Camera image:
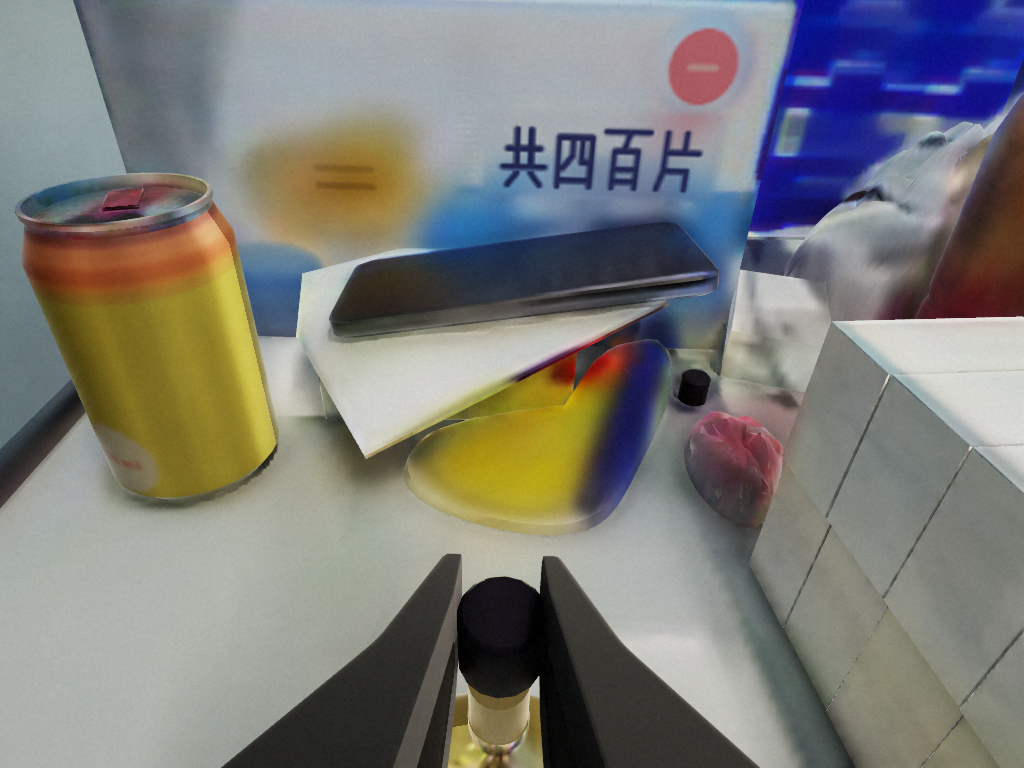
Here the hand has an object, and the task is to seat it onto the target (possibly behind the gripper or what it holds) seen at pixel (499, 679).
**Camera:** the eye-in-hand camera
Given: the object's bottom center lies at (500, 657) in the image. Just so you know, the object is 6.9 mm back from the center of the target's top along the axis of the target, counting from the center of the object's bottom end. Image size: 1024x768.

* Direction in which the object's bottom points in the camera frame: [-0.03, 0.81, 0.59]
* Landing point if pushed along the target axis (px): (500, 679)
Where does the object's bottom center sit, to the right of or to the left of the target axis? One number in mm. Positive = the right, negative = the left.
+0.1
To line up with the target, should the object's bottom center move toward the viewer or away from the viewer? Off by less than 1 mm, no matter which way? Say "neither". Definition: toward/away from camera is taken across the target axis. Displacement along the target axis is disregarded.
neither
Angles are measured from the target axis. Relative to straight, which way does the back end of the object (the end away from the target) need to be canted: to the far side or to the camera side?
Far side
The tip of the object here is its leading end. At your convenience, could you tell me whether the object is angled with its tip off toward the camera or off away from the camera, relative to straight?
Away
